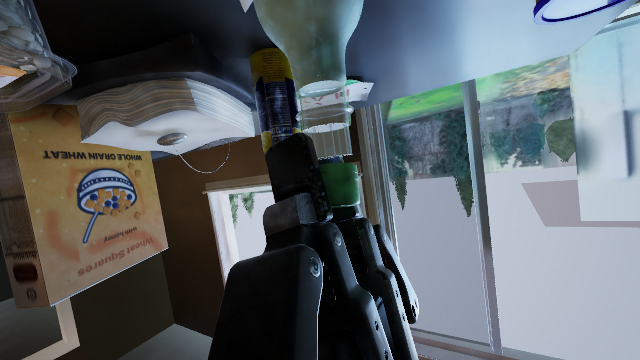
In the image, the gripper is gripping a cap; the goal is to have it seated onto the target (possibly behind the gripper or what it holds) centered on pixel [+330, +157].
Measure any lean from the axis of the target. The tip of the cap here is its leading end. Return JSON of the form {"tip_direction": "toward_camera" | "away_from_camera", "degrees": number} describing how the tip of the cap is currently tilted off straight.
{"tip_direction": "away_from_camera", "degrees": 12}
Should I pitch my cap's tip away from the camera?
No.
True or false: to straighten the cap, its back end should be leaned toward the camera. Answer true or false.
false
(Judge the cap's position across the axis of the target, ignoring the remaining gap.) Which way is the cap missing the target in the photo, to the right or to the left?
It's missing it to the left.
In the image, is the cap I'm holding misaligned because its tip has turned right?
Yes
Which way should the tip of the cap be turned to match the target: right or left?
Left
